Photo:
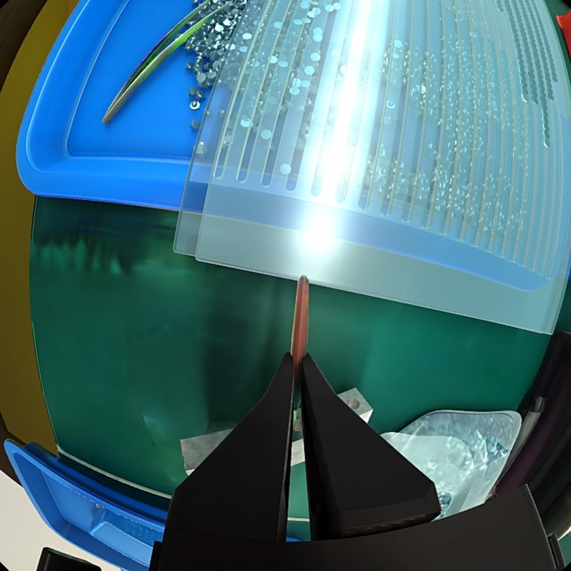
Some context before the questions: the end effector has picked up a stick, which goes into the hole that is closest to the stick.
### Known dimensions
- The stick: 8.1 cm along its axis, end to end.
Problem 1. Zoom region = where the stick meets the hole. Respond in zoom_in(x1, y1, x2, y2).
zoom_in(250, 350, 350, 450)
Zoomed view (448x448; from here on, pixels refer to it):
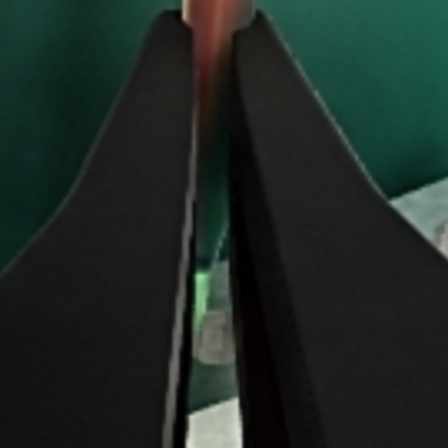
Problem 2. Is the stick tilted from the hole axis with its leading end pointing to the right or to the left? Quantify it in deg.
0°
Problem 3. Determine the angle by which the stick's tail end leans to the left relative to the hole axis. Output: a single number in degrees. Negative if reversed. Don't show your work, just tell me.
0
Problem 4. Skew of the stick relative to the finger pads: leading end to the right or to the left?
Left
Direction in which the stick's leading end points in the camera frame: [-0.02, 0.89, 0.46]
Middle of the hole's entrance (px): (215, 336)
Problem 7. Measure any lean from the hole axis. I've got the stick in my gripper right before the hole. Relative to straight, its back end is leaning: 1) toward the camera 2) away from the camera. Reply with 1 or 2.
2
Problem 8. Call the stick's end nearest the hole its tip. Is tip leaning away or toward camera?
toward
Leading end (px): (195, 329)
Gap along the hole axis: 2.2 mm
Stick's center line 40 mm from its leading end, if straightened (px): (214, 94)
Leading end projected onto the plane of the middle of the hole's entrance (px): (194, 338)
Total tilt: 2°
